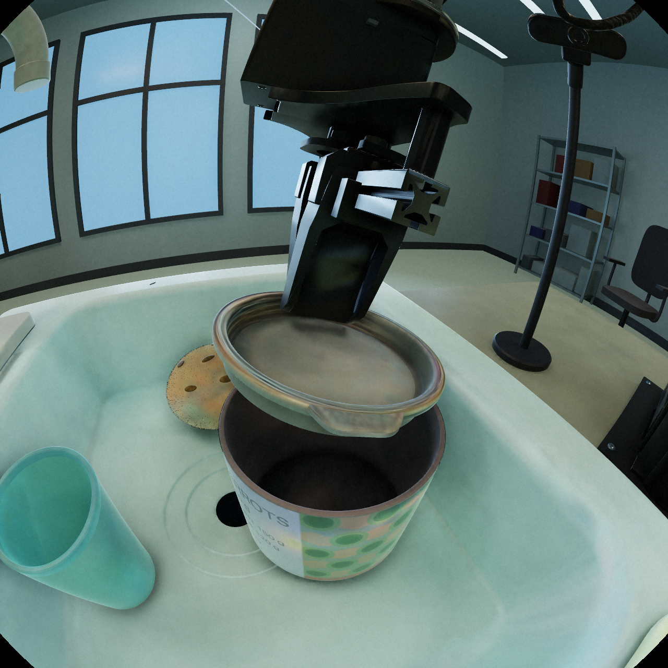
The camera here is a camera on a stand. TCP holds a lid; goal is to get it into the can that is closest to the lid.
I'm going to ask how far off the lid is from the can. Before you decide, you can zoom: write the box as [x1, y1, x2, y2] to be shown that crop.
[180, 308, 540, 668]
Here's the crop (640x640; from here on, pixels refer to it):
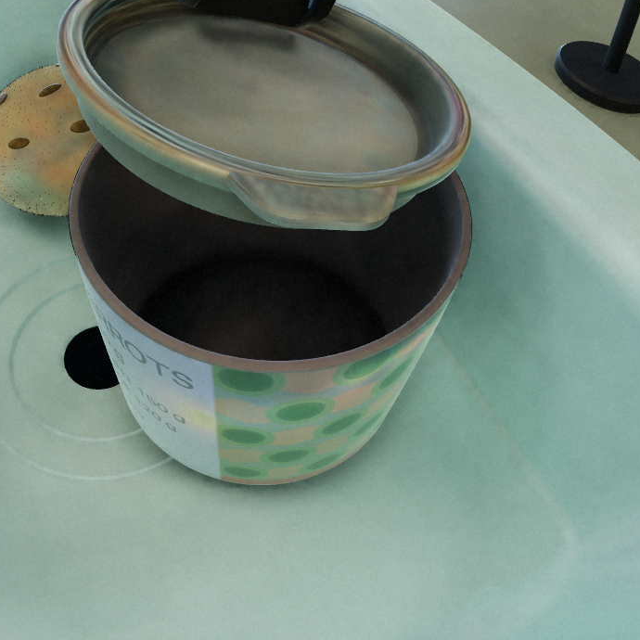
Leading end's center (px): [259, 99]
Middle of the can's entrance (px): [272, 187]
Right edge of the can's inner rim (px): [458, 193]
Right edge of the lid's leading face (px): [426, 136]
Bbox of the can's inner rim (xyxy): [79, 82, 461, 358]
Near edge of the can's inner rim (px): [265, 360]
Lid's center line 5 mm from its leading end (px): [267, 72]
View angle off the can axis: 46°
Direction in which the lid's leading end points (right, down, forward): [-0.25, 0.88, 0.41]
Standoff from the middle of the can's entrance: 8.7 mm
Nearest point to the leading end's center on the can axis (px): [276, 144]
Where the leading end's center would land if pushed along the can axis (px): [257, 140]
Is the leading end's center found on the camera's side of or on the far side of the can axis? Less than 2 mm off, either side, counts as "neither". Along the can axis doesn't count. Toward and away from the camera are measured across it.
Far side
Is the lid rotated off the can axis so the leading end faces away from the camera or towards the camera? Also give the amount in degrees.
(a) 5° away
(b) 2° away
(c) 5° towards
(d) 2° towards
c
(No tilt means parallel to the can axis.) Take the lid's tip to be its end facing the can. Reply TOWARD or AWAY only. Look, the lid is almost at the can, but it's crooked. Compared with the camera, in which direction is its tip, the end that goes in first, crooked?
TOWARD
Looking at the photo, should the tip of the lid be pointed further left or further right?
It should be pointed further right.
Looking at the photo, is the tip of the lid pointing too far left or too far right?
It's pointing too far left.
